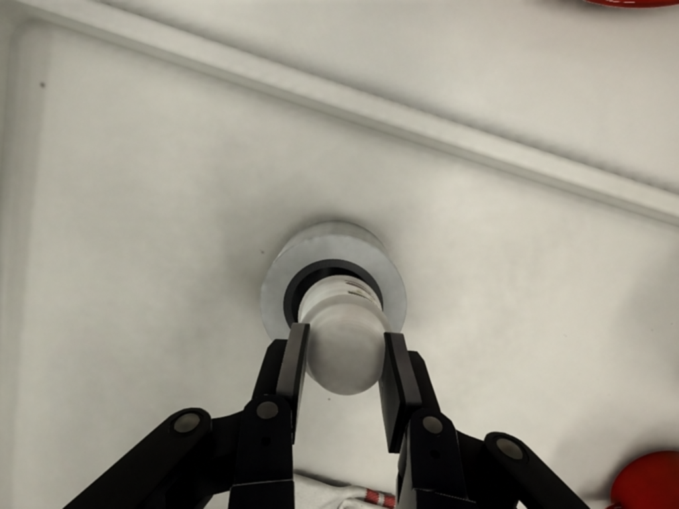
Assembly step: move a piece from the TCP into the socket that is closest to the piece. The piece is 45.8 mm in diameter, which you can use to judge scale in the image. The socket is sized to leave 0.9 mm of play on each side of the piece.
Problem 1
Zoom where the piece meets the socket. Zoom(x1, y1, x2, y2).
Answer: zoom(200, 180, 470, 450)
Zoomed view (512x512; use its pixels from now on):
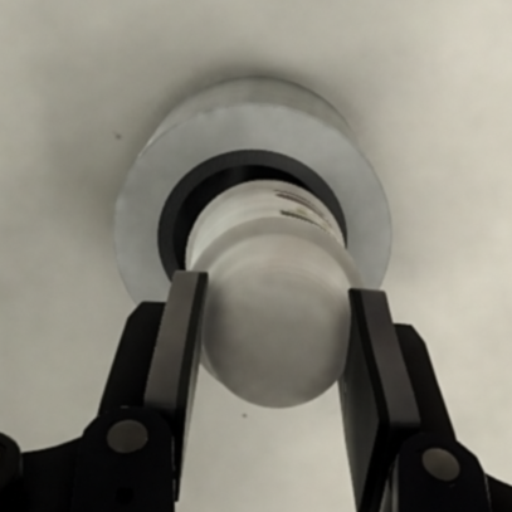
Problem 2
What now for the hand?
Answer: Tilt the piece's rear end 12 degrees away from the camera, pivoting on its leading end. Shift the piece 4.1 mm left and 2.3 mm towards the camera. Then push it straight in.
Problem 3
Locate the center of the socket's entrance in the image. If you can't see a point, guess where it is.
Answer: (252, 240)
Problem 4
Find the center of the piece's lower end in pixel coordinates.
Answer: (265, 258)
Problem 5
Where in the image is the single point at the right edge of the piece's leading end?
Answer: (344, 260)
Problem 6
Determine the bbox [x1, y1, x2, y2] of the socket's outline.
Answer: [173, 165, 331, 312]
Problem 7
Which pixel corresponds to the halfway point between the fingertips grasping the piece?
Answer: (276, 312)
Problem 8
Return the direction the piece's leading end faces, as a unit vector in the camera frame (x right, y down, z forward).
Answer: [-0.04, -0.04, 1.00]
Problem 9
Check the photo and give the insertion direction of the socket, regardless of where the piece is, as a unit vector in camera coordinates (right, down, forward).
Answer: [0.00, -0.25, 0.97]
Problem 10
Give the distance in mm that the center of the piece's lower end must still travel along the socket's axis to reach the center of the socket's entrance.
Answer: 7.4 mm
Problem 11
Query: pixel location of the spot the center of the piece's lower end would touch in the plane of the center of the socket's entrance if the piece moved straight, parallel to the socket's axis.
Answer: (265, 248)
